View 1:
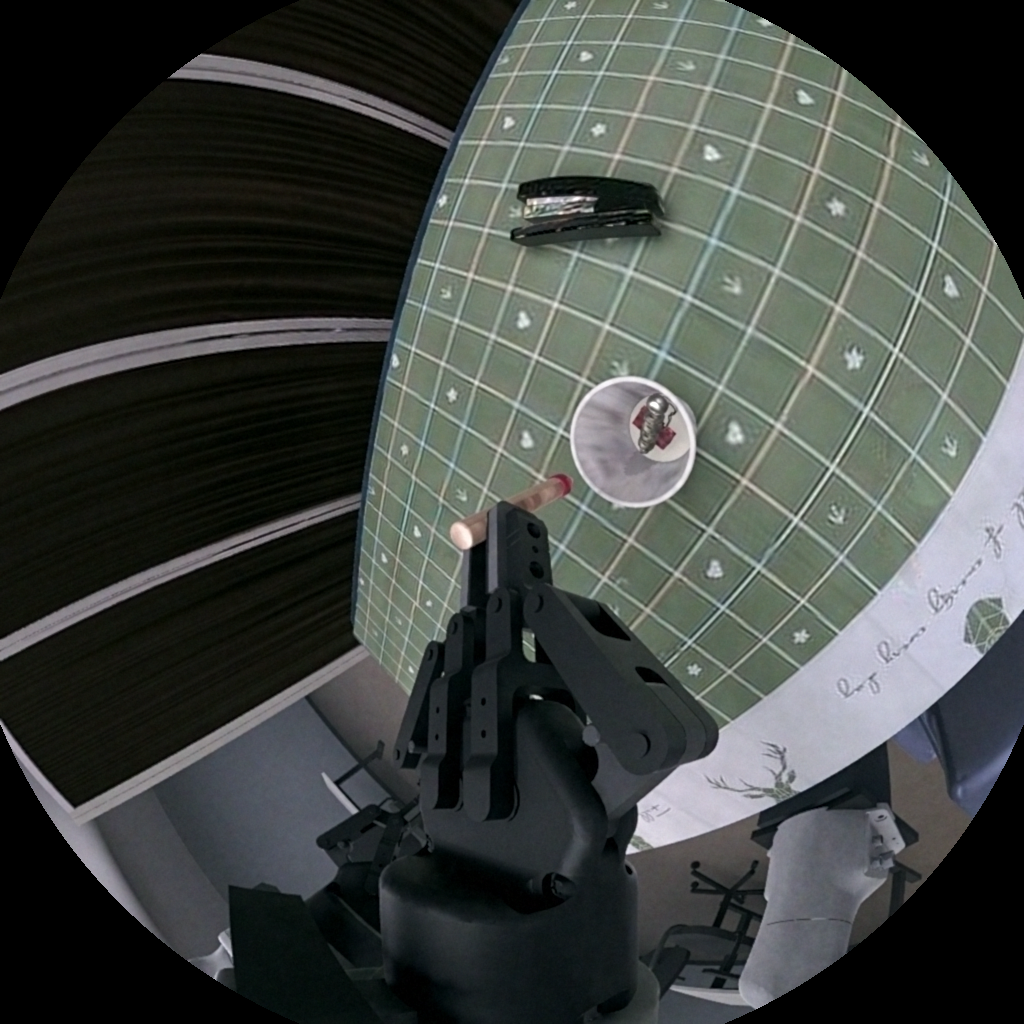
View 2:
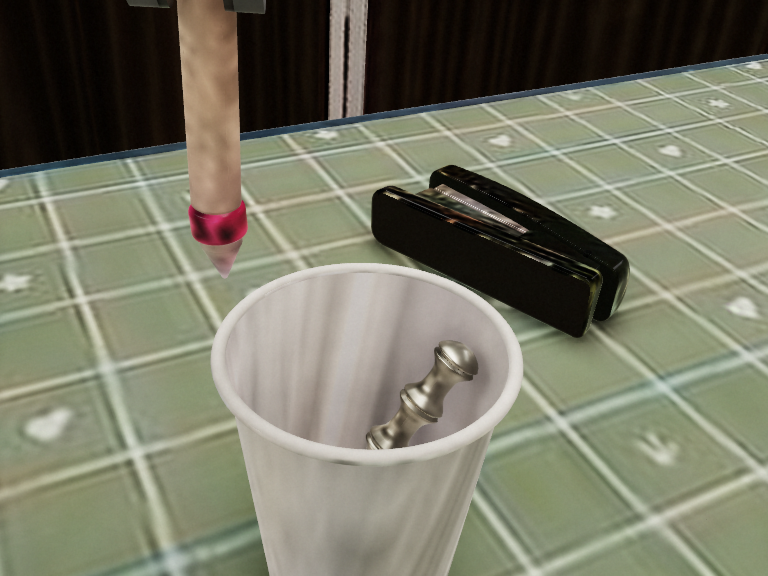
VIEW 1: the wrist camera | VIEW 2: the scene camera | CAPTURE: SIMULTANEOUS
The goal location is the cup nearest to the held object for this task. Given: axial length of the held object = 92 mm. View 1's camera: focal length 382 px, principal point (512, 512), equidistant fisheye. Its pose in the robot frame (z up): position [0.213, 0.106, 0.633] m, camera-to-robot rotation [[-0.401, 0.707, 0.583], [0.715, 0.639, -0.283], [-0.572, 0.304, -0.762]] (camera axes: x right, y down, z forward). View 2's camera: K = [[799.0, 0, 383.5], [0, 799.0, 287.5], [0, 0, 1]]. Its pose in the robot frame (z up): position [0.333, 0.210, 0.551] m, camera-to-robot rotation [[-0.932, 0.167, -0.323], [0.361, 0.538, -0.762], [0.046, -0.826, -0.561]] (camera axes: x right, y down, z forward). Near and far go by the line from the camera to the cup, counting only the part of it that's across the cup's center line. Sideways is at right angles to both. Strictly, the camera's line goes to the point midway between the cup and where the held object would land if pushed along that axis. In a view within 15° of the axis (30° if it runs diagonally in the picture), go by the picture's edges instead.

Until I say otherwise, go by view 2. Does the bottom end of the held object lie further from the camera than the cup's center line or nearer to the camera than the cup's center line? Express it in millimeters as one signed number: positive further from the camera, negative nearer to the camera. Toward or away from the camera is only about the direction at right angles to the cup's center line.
+3.4
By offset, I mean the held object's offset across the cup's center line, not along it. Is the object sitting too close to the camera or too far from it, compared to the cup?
Too far
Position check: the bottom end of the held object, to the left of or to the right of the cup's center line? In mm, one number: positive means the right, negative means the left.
-32.7
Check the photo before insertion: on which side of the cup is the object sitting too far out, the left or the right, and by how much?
The left, 32.7 mm
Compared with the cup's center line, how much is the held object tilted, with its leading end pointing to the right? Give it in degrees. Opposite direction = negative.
-0.8
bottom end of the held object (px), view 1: (572, 479)
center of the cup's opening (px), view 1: (629, 443)
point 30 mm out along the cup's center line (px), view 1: (610, 452)
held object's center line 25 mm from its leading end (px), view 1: (550, 490)
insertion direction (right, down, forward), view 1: [0.57, -0.30, 0.76]
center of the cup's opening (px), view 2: (368, 343)
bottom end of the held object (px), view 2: (224, 277)
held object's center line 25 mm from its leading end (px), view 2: (218, 176)
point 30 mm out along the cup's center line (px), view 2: (373, 234)
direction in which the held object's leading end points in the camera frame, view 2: [-0.06, 0.83, 0.56]
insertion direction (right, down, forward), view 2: [-0.05, 0.83, 0.56]
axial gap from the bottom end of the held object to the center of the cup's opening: 17.2 mm
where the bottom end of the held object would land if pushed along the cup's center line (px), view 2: (229, 338)
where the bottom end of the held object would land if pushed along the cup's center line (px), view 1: (585, 472)
